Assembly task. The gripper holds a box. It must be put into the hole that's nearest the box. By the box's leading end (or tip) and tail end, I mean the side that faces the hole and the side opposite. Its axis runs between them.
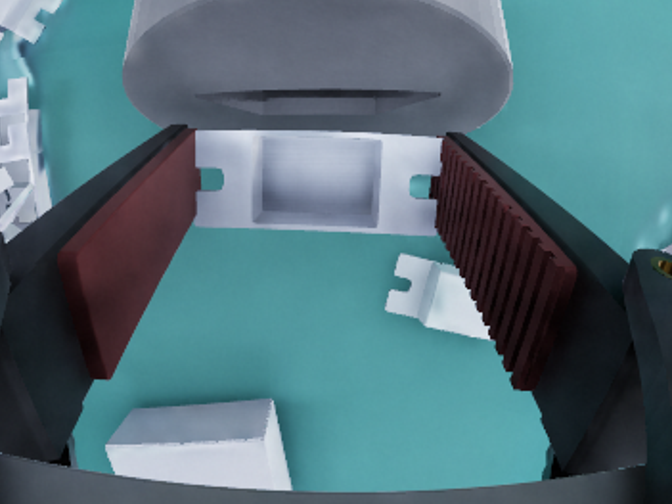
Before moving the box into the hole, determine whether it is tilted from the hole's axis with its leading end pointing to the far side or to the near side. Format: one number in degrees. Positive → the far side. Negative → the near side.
-25
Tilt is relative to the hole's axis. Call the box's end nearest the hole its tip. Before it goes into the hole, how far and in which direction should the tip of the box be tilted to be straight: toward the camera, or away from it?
25° away from the camera
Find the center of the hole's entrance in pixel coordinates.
(317, 102)
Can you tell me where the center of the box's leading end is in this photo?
(318, 129)
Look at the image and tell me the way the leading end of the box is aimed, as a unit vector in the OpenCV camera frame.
[0.02, -0.93, -0.37]
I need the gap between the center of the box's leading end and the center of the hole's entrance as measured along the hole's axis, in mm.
8.5 mm
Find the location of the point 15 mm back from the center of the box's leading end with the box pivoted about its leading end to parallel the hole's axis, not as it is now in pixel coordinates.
(317, 186)
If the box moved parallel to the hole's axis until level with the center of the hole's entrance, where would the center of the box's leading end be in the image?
(318, 99)
